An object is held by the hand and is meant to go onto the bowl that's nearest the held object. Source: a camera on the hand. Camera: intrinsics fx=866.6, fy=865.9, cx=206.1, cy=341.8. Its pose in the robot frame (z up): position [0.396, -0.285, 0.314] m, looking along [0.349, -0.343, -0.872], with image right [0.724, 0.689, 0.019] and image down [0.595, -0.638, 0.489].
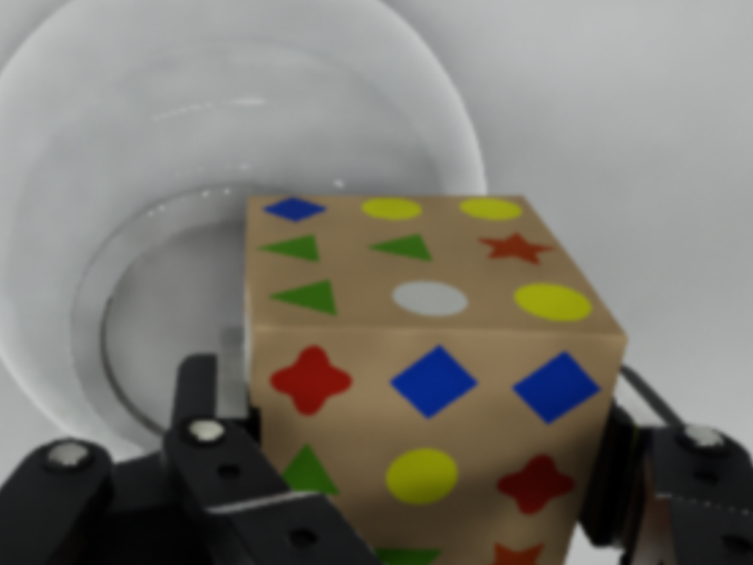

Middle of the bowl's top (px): (234, 346)
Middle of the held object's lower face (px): (372, 313)
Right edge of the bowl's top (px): (398, 307)
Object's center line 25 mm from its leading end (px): (391, 376)
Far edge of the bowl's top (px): (270, 473)
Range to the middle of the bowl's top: 19.4 cm
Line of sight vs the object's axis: 29°
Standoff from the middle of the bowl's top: 6.6 mm
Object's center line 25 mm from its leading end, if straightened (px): (397, 375)
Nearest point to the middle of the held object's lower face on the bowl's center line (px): (235, 361)
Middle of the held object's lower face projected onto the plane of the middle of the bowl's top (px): (366, 299)

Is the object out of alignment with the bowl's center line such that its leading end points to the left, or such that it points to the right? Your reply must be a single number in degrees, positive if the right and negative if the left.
3

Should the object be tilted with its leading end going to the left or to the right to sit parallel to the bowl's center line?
Left

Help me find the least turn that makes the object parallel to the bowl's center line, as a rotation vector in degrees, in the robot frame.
[-2, 1, 0]

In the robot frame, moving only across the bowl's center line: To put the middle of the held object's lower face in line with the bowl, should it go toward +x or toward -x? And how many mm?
12.9 mm -x

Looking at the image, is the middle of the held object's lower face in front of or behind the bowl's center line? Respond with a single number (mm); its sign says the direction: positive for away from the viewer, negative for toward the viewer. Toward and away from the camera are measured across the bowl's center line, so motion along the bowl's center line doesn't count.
-3.7

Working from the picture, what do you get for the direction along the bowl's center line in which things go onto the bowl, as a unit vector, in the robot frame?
[0.00, 0.00, -1.00]

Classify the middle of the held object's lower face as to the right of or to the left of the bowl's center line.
Right

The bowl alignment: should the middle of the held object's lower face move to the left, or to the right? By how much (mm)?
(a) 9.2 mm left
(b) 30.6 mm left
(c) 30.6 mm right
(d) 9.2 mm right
b

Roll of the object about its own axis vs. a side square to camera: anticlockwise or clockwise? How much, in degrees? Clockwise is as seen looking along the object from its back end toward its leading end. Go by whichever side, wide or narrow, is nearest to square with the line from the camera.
19° clockwise
